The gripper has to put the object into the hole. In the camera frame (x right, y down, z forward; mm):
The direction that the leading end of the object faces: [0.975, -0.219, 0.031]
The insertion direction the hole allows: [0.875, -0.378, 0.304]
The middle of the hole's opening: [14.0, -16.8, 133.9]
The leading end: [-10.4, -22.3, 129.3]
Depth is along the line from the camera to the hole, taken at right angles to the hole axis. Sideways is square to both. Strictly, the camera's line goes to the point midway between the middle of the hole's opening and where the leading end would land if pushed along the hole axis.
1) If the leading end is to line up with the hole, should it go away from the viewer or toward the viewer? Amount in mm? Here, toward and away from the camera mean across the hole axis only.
Toward, 3.8 mm

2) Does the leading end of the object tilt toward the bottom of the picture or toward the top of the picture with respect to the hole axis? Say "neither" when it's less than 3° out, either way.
Down

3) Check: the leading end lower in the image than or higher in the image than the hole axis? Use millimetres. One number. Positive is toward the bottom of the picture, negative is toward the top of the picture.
-14.4

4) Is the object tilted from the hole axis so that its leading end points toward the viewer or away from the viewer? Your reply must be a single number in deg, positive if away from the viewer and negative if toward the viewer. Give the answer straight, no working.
-17
